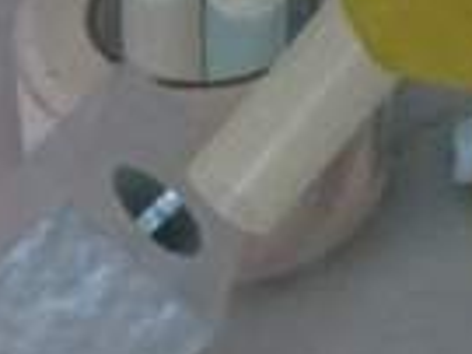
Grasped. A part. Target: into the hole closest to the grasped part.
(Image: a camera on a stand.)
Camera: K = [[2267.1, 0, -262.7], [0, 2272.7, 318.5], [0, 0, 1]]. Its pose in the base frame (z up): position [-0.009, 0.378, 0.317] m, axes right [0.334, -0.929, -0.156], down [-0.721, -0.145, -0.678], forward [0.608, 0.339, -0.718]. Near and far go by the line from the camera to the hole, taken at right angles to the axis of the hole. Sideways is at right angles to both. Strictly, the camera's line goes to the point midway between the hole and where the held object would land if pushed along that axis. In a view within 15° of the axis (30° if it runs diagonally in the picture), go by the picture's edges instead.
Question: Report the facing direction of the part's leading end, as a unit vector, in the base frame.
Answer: [-0.42, 0.54, -0.73]
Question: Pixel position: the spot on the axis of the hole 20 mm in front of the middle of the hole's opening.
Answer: (252, 121)
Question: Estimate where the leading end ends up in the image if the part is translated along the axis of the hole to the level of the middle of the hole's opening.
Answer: (192, 234)
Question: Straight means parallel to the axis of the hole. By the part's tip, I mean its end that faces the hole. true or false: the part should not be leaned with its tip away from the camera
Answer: false
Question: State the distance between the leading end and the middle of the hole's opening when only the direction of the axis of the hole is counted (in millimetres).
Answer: 8 mm
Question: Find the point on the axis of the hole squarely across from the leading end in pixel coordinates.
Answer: (193, 177)
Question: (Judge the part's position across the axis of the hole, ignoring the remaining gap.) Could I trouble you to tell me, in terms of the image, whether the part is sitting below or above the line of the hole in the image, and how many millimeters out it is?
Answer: Below, 6 mm
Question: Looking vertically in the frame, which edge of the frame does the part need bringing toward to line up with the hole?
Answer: The top edge
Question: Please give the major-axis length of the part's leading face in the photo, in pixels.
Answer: 103 px
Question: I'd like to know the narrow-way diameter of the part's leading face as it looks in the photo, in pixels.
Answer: 31 px
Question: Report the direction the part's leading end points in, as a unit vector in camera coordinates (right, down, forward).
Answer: [-0.52, 0.72, 0.46]
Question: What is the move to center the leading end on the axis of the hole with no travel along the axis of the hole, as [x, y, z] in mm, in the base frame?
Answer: [-0.8, 5.0, 4.7]
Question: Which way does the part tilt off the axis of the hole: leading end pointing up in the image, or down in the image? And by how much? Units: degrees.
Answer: Down, 7.0°
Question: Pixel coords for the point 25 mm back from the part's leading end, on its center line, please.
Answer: (338, 69)
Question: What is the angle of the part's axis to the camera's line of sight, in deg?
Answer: 72.7°
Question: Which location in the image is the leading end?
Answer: (228, 200)
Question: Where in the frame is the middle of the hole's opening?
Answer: (157, 211)
